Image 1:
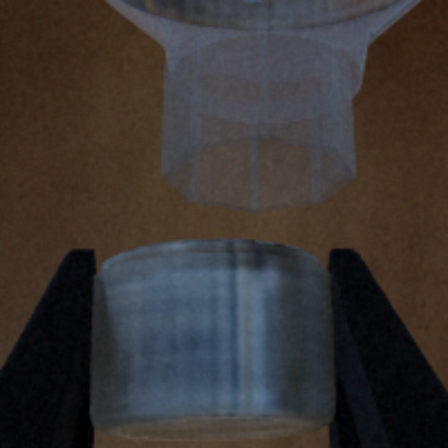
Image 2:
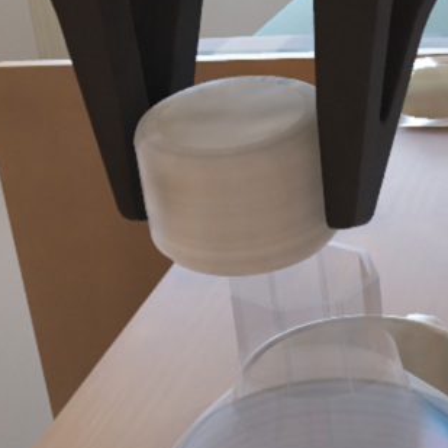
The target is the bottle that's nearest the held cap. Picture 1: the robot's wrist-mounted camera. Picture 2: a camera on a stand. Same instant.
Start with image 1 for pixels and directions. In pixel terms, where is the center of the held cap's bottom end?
(211, 263)

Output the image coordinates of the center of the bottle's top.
(258, 176)

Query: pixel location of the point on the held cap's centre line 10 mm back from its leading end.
(212, 347)

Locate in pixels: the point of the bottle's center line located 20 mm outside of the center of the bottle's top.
(259, 337)

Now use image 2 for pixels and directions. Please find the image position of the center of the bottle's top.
(300, 272)

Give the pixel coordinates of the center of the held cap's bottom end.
(248, 227)

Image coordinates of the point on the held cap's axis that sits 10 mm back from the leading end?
(239, 169)

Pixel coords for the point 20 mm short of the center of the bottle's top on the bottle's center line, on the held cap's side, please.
(285, 152)

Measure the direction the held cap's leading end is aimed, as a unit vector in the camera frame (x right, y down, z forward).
[0.19, 0.88, 0.43]

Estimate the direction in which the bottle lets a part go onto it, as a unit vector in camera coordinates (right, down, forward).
[0.17, 0.93, 0.32]

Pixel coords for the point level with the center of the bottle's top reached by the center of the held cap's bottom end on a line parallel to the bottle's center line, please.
(256, 284)

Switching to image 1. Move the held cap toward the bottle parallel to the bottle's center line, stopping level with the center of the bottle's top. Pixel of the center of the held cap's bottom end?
(212, 189)

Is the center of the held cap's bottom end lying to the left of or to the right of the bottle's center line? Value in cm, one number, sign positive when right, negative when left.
-0.6

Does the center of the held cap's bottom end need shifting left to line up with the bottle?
No

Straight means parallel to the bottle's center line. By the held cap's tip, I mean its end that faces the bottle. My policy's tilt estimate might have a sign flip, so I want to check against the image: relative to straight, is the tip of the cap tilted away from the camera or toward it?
The tip is tilted toward the camera.

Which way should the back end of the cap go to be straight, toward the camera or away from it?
Toward the camera, by 7°.

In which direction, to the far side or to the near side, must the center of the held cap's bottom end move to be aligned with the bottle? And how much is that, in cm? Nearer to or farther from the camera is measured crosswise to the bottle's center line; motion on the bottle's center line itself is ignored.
Near side, 0.4 cm
